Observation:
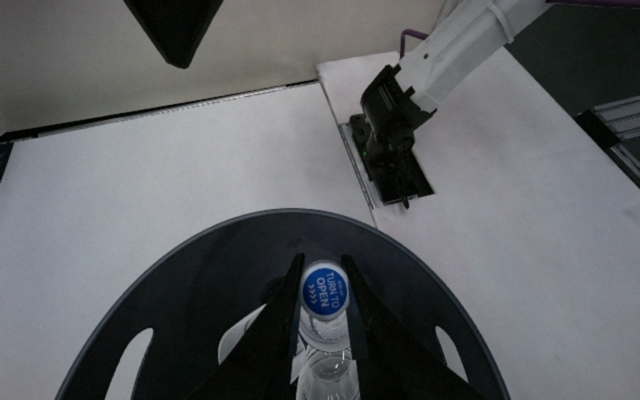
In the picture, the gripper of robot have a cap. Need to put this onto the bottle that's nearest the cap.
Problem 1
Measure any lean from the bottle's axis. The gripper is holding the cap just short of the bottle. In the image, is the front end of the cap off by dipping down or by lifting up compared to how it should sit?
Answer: up
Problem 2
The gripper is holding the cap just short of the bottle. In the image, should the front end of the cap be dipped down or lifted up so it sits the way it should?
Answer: down
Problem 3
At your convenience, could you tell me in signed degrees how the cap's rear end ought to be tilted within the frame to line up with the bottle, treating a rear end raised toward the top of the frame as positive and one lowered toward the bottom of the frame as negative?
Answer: +10.2°
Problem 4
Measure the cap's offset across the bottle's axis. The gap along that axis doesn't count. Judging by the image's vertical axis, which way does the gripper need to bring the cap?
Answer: Down
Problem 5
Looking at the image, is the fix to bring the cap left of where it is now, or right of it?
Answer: The fix is to bring it right.
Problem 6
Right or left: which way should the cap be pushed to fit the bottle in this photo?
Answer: It should be pushed to the right.
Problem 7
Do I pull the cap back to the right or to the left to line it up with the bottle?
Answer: right
